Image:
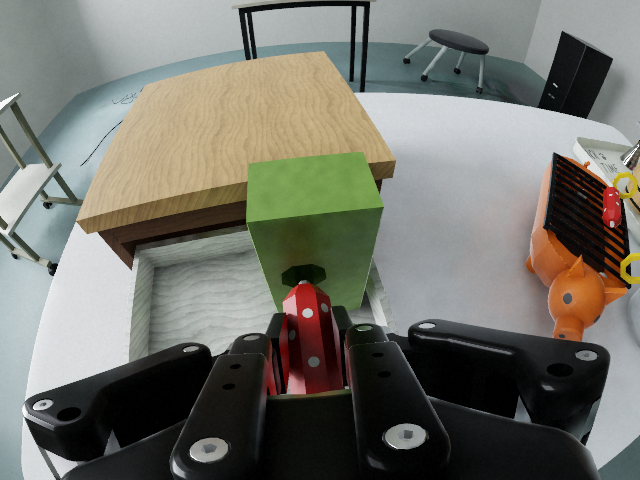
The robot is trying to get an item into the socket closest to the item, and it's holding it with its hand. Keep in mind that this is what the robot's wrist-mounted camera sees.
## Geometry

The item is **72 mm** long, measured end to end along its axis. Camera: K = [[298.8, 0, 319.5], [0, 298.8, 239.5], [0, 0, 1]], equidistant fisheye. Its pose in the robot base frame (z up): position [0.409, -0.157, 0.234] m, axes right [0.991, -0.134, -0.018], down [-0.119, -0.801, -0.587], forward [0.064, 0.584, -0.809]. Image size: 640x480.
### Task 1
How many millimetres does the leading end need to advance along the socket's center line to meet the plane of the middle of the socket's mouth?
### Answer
1 mm
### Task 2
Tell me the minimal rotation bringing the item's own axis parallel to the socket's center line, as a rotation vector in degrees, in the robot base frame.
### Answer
[3, 0, 0]
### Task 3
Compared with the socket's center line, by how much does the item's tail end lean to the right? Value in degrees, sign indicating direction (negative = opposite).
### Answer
0
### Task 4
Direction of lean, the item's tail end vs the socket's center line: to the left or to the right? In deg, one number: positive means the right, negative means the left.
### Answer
0
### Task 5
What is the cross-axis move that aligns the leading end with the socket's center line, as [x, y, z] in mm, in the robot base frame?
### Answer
[0.2, 0.0, 3.3]
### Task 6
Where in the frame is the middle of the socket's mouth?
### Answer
(303, 277)
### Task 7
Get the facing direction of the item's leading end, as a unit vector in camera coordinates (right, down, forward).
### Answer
[-0.13, -0.77, 0.62]
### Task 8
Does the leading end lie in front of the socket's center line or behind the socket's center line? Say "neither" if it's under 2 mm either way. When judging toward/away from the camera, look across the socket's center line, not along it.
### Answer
Behind
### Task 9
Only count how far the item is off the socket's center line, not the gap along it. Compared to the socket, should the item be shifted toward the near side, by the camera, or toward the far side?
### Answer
Toward the near side, 3 mm.
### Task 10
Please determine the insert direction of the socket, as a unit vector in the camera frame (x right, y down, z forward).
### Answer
[-0.13, -0.80, 0.58]
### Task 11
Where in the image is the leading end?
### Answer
(304, 282)
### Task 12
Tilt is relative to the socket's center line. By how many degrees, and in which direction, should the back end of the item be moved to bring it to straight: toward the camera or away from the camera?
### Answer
3°, away from the camera
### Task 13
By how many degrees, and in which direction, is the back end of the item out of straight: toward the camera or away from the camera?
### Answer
3°, toward the camera
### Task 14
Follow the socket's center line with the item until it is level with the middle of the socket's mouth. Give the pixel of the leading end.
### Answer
(303, 280)
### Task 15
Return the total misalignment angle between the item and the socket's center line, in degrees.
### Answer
3 degrees
